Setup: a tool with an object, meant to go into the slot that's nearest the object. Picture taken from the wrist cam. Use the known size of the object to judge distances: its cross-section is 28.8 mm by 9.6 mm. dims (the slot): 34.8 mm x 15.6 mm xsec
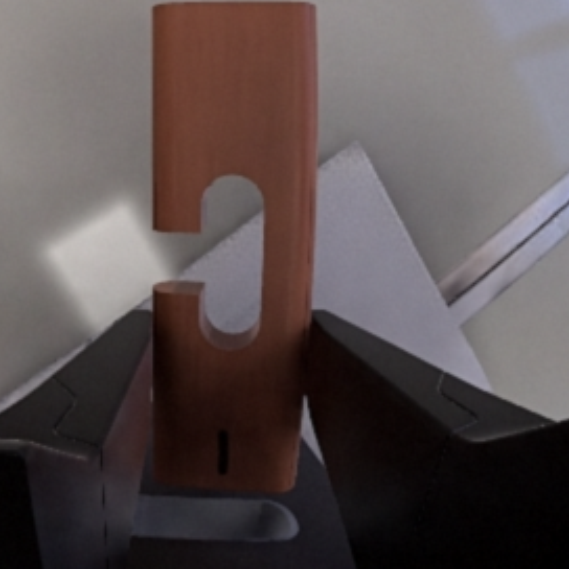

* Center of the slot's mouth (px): (206,517)
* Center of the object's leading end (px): (223,477)
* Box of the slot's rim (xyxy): [120, 496, 291, 538]
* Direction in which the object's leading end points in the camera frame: [0.00, 0.99, 0.16]
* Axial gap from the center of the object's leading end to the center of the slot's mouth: 8.6 mm
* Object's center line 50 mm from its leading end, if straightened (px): (259,228)
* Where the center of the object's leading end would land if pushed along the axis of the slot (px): (217,512)
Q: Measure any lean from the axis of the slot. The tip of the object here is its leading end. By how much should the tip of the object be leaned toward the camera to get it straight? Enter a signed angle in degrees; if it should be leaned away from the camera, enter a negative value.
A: 6.0°
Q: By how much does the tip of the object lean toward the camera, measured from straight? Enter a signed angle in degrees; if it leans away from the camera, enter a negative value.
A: -6.0°
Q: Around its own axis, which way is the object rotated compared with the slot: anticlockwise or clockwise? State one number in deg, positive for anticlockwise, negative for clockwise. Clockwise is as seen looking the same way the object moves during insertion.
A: -14.1
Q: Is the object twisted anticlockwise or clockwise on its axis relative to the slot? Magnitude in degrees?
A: Clockwise, 14.1°
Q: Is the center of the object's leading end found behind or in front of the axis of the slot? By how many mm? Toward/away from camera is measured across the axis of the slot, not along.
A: Behind, 2.6 mm
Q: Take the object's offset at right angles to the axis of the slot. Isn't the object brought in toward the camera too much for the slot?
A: No
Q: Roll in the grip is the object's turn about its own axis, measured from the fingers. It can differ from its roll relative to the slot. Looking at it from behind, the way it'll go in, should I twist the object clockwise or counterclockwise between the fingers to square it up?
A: counterclockwise
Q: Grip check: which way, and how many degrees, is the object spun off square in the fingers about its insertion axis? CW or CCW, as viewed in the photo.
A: CW 10.6°
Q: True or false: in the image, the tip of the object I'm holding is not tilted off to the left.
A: True
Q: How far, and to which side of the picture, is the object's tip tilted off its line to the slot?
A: 5.2° to the right
